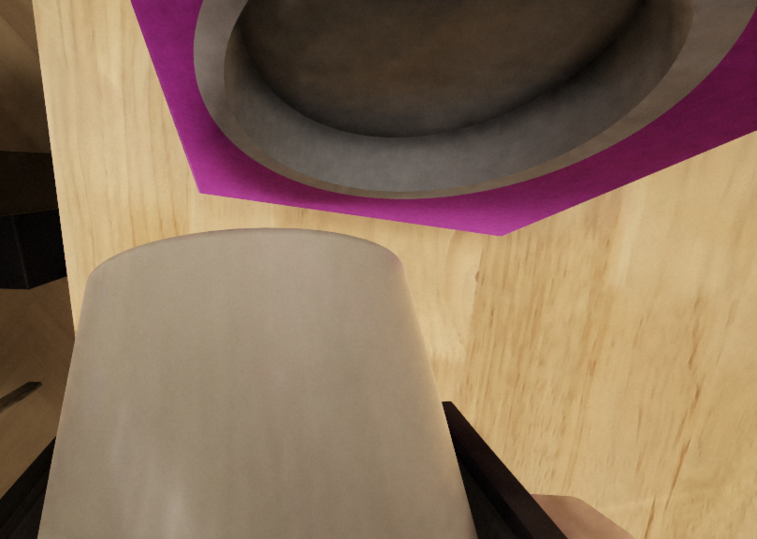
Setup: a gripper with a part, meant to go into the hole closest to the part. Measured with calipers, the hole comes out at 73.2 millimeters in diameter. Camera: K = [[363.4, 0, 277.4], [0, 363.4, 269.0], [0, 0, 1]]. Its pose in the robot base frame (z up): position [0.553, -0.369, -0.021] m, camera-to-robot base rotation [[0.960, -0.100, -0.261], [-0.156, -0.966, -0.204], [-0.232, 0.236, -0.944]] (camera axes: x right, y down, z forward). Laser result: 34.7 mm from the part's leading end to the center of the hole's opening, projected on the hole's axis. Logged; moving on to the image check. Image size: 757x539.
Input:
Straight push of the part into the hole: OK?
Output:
No. Swing the part's rear end 11.5° to the left and 5.6° further from the camera, pivoting on its leading end. Shift the part 3.0 cm to the right and 1.9 cm nearer to the camera. Then push it straight in.

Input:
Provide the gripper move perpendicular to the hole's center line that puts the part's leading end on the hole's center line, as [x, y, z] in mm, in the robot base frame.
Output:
[32.7, 0.8, 13.6]

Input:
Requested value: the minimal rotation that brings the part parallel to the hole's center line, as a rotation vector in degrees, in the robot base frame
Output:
[3, -6, -11]

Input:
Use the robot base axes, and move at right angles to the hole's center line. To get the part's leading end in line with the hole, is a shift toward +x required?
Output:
yes

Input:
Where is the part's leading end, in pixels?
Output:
(250, 286)

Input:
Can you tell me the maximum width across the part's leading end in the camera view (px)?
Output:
312

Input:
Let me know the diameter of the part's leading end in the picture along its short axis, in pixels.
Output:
91

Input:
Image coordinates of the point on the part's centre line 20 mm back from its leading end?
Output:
(255, 374)

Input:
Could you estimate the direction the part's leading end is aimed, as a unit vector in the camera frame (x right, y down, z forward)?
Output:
[-0.07, -0.95, 0.31]

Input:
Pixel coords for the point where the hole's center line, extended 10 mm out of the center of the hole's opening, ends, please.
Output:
(408, 158)

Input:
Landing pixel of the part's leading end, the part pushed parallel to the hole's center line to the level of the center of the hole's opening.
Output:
(269, 152)

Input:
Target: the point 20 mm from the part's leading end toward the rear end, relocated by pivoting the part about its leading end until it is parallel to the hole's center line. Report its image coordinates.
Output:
(238, 373)

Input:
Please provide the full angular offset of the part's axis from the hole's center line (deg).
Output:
12.8
